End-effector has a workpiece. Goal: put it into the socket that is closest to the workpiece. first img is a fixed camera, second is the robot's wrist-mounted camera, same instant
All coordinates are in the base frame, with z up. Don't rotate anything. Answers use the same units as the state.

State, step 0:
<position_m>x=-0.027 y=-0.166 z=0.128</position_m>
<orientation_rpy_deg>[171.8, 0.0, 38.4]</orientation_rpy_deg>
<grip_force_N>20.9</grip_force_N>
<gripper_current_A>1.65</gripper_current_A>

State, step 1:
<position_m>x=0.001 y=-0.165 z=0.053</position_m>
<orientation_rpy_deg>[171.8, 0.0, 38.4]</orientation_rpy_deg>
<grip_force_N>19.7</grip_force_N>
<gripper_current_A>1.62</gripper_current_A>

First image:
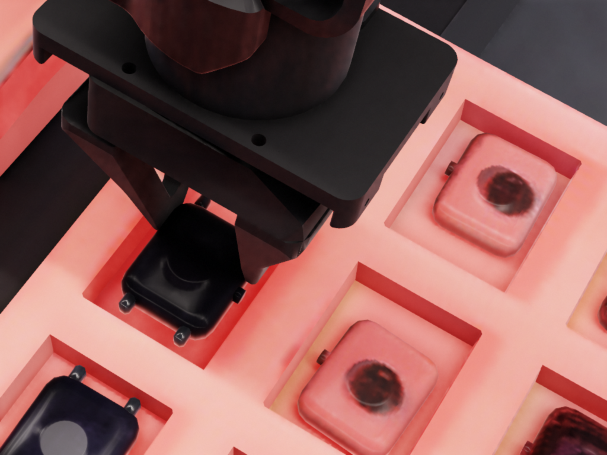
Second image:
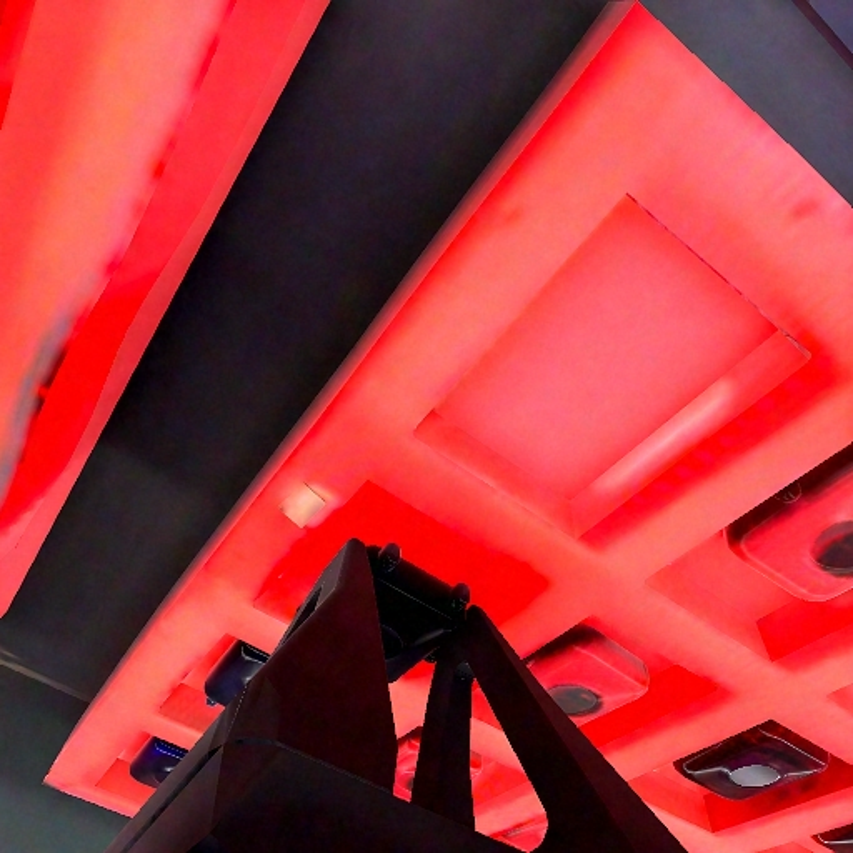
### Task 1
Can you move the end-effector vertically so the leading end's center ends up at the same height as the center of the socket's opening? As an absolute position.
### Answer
x=0.001 y=-0.165 z=0.052
